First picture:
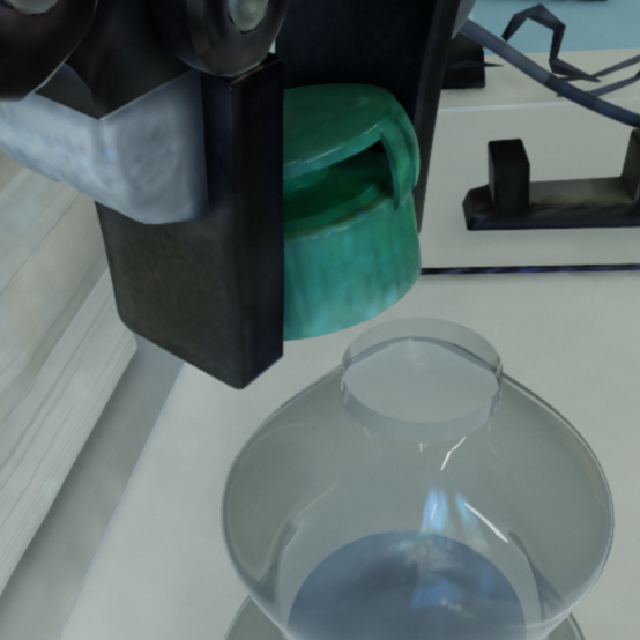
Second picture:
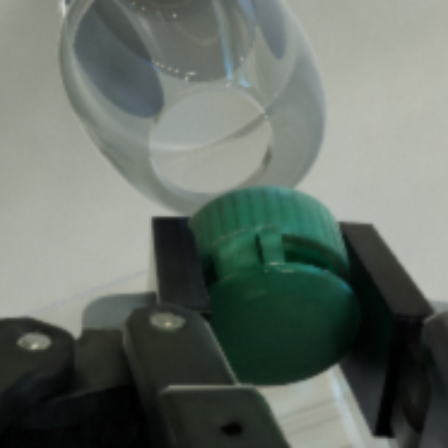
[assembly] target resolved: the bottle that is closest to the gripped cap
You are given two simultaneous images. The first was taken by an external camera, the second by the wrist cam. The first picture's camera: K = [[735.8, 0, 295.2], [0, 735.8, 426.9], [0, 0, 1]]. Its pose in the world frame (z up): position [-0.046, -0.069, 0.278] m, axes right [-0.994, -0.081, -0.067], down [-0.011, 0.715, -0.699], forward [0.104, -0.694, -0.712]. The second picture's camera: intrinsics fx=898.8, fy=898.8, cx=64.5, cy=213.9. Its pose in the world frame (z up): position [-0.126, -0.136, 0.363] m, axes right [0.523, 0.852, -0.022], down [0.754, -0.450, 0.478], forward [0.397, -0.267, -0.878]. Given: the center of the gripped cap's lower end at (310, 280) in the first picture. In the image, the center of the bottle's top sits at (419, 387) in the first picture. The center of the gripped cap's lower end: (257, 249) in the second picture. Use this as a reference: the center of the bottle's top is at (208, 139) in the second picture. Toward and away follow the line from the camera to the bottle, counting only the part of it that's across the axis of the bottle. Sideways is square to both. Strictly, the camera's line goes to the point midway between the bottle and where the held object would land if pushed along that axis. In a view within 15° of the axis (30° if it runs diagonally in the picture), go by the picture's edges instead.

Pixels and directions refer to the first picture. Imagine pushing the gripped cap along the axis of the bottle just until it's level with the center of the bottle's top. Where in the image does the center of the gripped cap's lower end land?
(316, 384)
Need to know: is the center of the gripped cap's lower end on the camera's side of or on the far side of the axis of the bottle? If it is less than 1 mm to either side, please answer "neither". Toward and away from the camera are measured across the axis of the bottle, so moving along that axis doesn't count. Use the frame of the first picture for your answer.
neither
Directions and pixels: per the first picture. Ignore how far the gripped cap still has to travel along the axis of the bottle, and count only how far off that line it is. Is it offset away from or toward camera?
Away
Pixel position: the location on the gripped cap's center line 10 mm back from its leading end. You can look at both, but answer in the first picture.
(294, 210)
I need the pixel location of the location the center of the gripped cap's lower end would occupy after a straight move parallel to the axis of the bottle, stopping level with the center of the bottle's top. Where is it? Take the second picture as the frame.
(242, 201)
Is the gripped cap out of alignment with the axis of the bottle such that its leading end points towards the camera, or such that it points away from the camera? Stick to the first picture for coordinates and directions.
towards
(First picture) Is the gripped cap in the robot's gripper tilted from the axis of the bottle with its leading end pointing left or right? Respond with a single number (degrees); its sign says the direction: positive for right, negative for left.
9
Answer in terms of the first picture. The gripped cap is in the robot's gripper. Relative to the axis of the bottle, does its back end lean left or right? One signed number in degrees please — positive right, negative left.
-9
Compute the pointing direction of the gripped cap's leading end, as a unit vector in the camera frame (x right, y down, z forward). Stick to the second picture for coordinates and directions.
[0.03, -0.63, 0.77]
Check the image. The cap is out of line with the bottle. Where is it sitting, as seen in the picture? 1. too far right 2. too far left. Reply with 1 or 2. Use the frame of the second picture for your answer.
1
